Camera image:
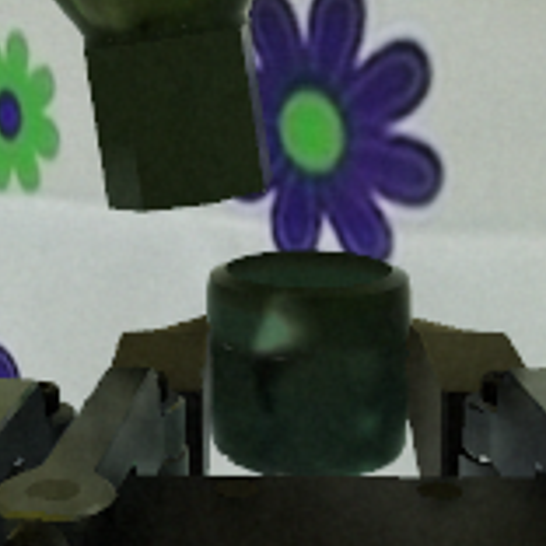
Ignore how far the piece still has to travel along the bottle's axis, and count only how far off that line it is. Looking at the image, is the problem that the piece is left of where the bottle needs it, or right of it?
It's right of it.
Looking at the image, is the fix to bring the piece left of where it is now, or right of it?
The fix is to bring it left.
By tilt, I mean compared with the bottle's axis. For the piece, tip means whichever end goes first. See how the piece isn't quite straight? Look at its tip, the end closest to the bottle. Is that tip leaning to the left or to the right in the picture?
Right
